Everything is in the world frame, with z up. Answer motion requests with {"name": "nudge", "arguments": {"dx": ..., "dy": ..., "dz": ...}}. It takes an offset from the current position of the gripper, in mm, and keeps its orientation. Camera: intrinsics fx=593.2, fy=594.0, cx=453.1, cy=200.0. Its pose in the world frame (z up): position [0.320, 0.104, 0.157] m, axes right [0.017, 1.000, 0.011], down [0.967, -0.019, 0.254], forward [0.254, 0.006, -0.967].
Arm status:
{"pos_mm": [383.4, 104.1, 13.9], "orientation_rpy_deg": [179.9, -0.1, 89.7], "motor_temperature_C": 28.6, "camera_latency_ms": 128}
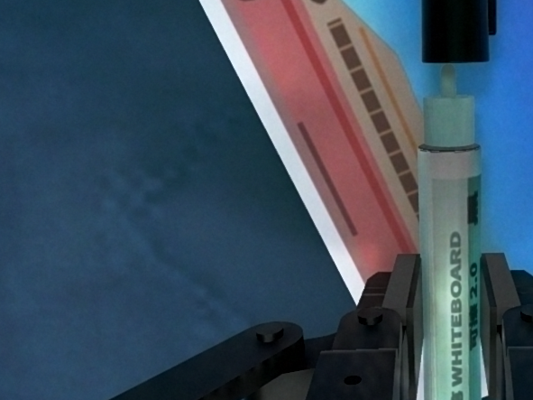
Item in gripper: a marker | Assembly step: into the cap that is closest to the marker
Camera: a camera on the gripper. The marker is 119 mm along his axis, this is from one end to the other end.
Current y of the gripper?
104.1 mm

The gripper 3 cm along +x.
{"name": "nudge", "arguments": {"dx": 30.0, "dy": 0.0, "dz": 0.0}}
